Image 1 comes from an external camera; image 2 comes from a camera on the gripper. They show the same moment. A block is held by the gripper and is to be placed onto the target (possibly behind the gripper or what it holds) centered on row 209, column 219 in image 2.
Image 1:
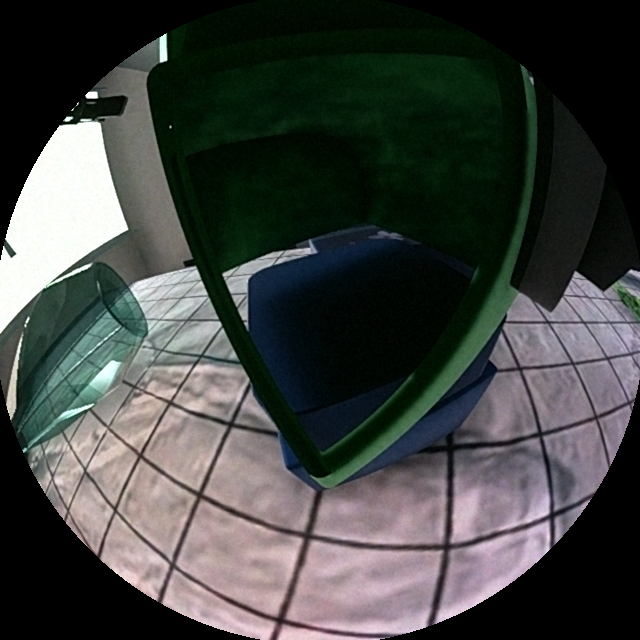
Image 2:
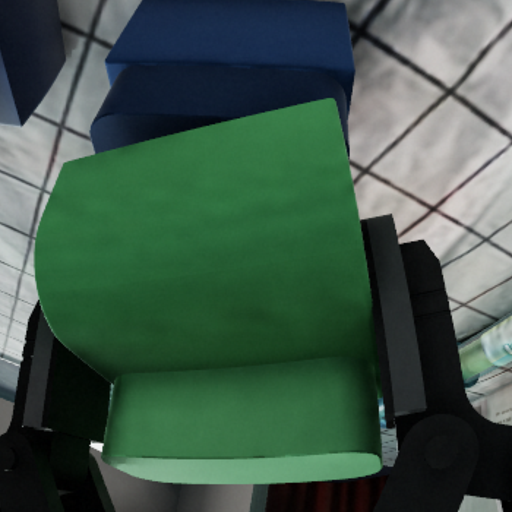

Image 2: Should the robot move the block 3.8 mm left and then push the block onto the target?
Not yet. Swing the block's tail end 5° left and 3° away from the camera, pivoting on its leading end. Twist it 17° clockwise, as seen from its tail end. Then make that move, and push it straight on.

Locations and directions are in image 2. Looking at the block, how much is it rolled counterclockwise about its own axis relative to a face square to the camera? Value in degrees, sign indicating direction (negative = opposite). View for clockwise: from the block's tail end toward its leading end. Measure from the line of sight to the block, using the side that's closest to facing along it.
20
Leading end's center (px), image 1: (360, 277)
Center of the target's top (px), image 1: (358, 284)
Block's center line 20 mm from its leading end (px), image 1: (358, 192)
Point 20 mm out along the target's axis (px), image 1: (350, 207)
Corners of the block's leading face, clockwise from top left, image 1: (209, 277), (365, 220), (519, 291), (326, 491)
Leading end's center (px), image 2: (231, 224)
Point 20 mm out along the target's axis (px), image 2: (206, 275)
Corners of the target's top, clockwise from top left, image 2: (80, 110), (356, 126), (323, 282), (129, 262)
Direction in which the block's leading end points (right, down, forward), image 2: [0.08, -0.71, 0.70]
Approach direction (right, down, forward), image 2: [0.17, -0.73, 0.66]
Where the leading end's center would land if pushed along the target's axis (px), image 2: (234, 212)
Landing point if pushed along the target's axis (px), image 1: (361, 291)

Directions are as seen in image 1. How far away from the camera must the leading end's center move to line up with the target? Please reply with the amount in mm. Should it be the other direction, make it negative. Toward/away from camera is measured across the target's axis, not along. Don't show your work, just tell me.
3.8

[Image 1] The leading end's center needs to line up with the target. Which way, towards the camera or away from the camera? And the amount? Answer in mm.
3.8 mm away

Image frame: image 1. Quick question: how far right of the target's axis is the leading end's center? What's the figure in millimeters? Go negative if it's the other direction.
0.6
